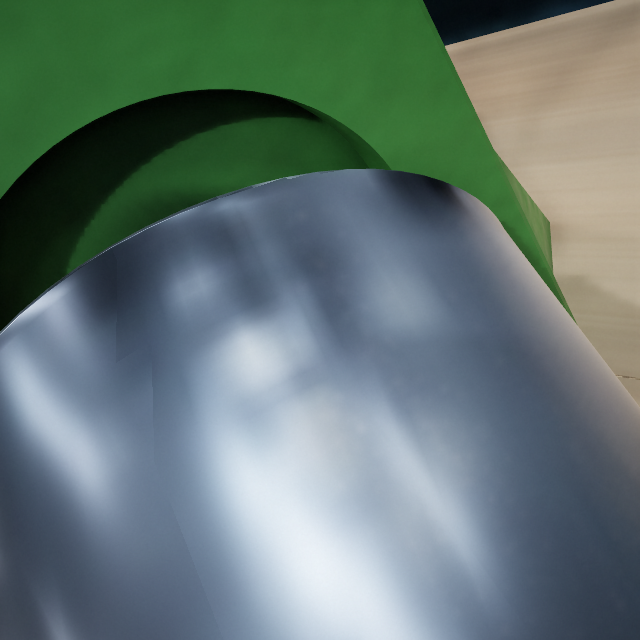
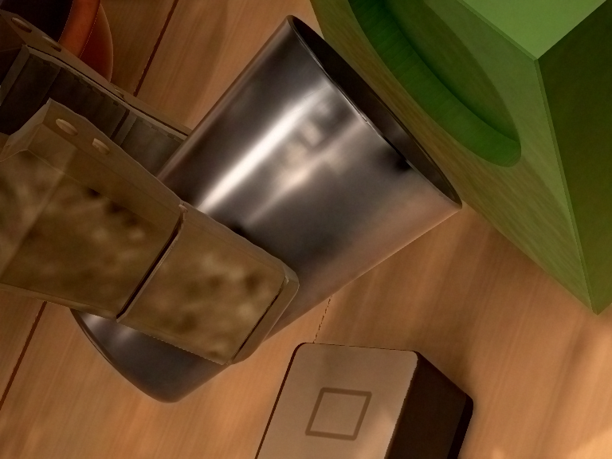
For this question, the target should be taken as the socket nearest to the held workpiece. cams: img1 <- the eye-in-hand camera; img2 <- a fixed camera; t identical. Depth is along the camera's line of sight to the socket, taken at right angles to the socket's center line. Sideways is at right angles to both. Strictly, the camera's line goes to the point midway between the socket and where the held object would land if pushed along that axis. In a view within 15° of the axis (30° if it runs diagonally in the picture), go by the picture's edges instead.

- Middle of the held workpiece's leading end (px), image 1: (274, 414)
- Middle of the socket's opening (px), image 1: (232, 338)
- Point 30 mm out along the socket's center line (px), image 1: (301, 456)
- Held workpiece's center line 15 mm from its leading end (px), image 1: (324, 514)
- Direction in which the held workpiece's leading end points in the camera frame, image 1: [-0.44, -0.69, 0.57]
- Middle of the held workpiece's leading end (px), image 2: (377, 109)
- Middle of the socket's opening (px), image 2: (430, 65)
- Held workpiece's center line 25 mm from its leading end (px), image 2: (313, 167)
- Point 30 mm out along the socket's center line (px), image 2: (353, 130)
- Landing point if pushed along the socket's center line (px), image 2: (429, 65)
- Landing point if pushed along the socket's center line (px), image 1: (232, 342)
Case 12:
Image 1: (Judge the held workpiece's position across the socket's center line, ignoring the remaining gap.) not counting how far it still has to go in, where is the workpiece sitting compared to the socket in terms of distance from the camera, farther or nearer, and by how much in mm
farther, 1 mm
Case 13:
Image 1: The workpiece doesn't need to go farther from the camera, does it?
No, it doesn't.
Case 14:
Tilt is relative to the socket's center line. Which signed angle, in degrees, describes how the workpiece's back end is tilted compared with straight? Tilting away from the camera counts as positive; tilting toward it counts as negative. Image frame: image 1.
+19°
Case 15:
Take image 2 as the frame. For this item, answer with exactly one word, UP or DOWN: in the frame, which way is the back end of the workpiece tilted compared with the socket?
DOWN
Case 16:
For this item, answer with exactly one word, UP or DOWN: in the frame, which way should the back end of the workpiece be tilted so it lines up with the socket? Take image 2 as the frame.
UP
